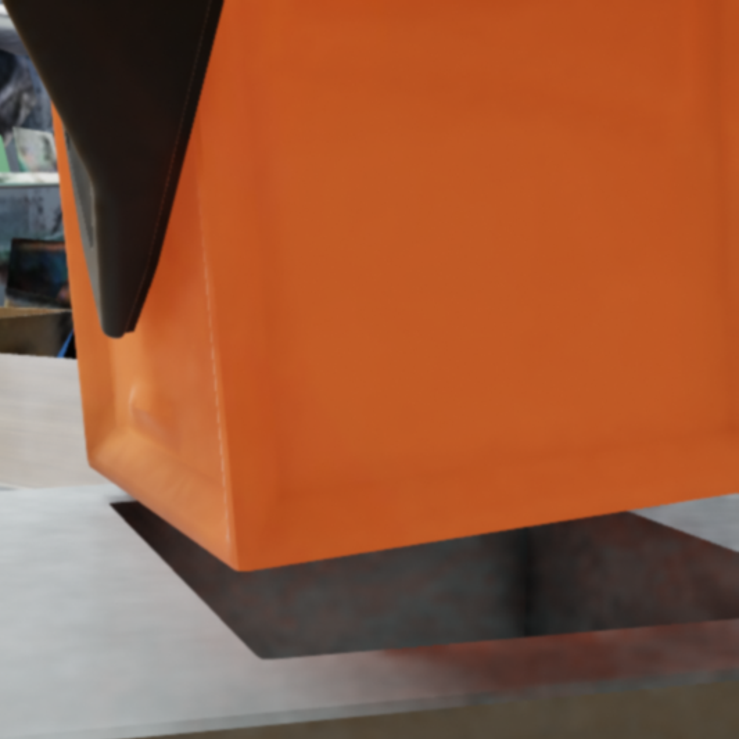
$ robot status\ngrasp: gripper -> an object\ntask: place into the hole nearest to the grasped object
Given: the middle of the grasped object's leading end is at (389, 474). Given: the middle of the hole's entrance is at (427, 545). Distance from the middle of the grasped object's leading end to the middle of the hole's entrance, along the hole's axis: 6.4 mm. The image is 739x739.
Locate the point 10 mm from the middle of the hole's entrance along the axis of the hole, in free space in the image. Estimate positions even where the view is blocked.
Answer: (429, 449)
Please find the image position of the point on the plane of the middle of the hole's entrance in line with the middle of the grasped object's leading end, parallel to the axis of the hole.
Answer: (388, 532)
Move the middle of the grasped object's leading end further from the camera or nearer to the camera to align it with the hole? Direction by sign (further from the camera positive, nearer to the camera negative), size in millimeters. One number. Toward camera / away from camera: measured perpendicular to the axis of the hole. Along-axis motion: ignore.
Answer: -4
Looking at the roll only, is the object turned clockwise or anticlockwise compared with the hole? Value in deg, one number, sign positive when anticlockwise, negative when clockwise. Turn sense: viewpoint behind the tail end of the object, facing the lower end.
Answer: +2
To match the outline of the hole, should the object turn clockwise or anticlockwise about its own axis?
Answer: clockwise
